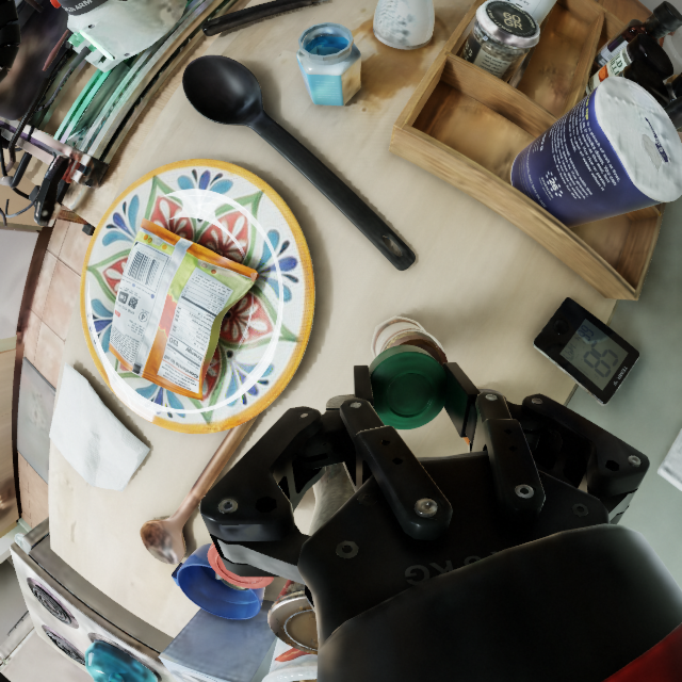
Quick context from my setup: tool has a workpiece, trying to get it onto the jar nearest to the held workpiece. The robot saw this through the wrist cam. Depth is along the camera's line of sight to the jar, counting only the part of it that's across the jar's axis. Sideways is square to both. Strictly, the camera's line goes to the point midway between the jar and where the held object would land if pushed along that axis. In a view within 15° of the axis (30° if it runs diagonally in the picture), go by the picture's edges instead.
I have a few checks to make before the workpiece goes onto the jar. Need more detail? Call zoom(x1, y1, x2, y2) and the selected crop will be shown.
zoom(340, 310, 470, 440)
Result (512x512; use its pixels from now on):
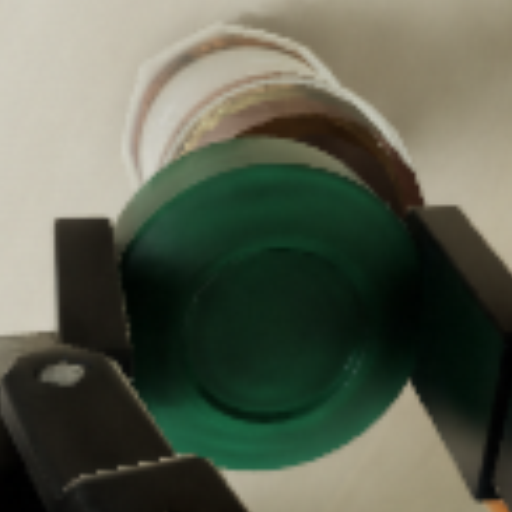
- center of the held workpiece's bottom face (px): [249, 281]
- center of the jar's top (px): [304, 241]
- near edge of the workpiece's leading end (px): [177, 156]
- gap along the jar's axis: 4.0 mm
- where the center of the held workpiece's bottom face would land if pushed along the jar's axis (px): [245, 273]
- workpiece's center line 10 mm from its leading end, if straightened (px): [258, 301]
